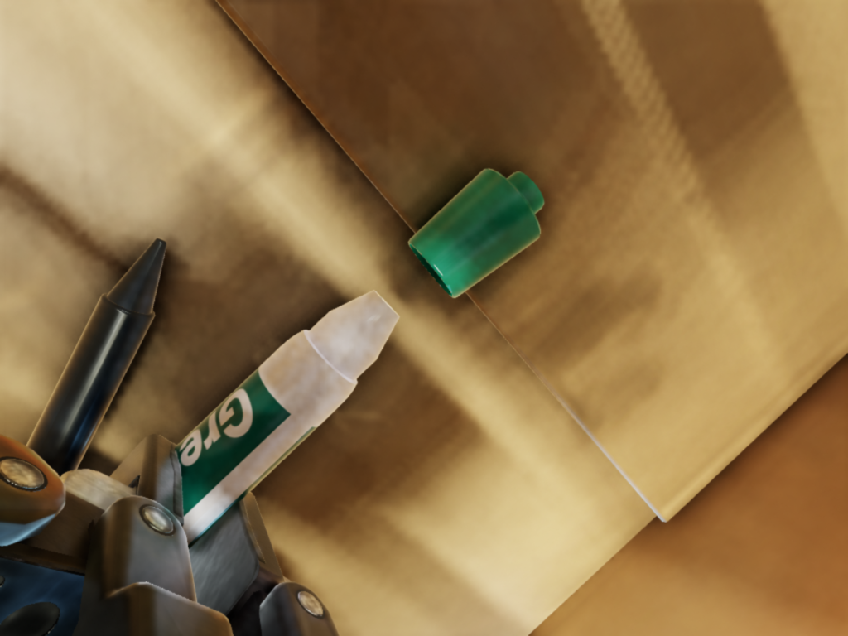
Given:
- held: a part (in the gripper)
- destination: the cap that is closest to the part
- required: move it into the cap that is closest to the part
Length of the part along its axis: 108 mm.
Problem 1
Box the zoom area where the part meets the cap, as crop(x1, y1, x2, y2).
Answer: crop(170, 180, 480, 490)
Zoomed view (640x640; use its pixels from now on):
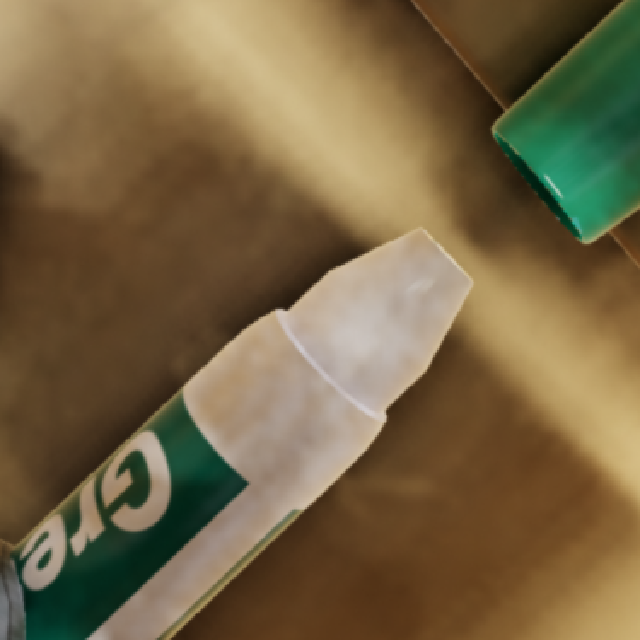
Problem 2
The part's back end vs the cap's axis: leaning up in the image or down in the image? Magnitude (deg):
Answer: Down, 4°
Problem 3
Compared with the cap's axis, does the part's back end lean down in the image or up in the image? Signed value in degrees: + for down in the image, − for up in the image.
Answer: 4
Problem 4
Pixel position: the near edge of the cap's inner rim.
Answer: x=543, y=183
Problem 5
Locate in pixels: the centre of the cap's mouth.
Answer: x=538, y=187
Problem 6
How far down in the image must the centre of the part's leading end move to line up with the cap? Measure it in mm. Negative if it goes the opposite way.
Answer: 0.6
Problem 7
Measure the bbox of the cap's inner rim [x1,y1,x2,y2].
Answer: [494, 132, 582, 240]
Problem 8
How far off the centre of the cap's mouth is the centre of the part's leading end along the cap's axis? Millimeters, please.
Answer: 12.0 mm
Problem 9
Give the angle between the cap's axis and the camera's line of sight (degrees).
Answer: 85°
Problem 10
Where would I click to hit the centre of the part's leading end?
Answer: x=447, y=254
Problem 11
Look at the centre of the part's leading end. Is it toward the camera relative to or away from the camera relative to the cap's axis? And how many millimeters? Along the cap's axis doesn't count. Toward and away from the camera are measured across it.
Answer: Can't tell exactly from this view: somewhere between 6.0 mm toward and 4.0 mm away. A closer look or another angle would help.
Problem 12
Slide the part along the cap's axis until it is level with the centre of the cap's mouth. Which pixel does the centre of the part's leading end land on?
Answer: x=535, y=181
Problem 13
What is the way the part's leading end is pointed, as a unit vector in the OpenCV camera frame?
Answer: [0.72, -0.69, 0.00]
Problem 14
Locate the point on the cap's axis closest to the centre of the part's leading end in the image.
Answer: x=451, y=259
